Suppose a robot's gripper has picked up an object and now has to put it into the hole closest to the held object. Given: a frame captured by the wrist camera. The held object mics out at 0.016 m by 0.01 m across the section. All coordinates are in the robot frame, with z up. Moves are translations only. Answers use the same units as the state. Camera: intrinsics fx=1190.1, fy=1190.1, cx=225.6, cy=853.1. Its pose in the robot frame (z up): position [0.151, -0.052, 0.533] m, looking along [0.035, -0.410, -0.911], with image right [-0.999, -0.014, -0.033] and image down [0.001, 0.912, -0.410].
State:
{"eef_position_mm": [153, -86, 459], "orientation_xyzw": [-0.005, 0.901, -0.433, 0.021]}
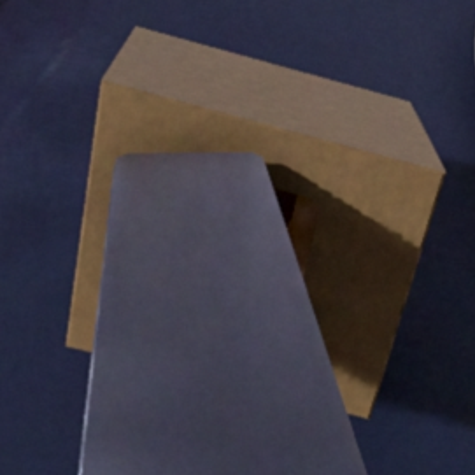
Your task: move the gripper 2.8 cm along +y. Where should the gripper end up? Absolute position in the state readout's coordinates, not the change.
[153, -58, 459]

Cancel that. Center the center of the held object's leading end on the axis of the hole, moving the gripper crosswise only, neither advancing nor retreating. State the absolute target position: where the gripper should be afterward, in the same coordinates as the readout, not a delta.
[149, -84, 455]
